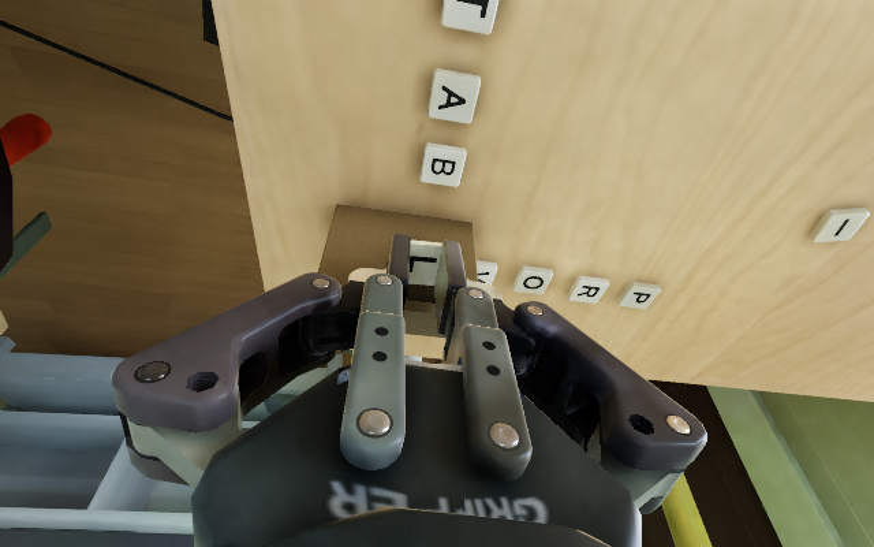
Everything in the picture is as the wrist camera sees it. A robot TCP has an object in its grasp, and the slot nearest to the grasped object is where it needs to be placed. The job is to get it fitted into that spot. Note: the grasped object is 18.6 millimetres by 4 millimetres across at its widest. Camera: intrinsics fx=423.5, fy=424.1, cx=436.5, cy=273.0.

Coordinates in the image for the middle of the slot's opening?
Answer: (426, 294)

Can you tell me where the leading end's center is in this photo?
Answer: (417, 283)

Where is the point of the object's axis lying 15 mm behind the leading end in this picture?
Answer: (423, 250)

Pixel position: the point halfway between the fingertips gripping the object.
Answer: (422, 259)

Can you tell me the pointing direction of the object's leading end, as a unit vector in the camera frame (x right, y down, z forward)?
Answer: [-0.18, 0.89, 0.42]

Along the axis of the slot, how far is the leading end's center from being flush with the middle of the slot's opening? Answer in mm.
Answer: 1.9 mm

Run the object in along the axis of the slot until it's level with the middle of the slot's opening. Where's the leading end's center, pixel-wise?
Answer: (417, 285)

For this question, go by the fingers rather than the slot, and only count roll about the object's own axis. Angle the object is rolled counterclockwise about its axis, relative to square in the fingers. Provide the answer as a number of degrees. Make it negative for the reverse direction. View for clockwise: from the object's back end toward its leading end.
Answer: 8

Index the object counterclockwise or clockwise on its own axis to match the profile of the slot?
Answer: Clockwise

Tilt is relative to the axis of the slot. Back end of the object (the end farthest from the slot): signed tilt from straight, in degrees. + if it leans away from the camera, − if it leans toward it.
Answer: 20°

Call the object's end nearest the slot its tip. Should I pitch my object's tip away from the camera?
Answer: Yes.

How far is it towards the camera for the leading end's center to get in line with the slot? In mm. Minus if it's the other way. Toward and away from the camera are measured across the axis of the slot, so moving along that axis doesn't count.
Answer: 3.5
